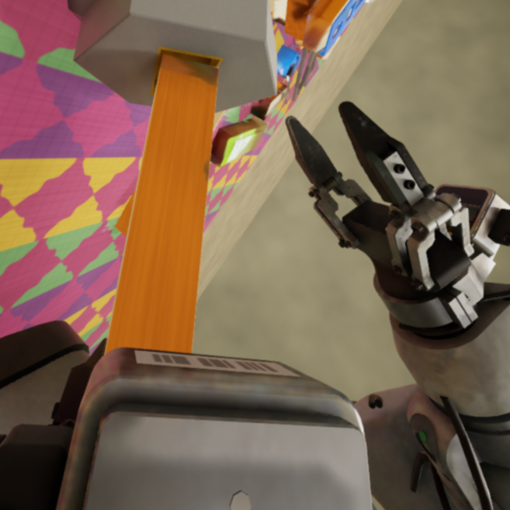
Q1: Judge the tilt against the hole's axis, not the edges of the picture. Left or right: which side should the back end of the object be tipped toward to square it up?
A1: Right
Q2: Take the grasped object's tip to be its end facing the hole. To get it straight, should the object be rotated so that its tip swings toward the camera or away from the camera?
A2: Toward the camera
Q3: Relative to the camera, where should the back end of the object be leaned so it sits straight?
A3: Away from the camera
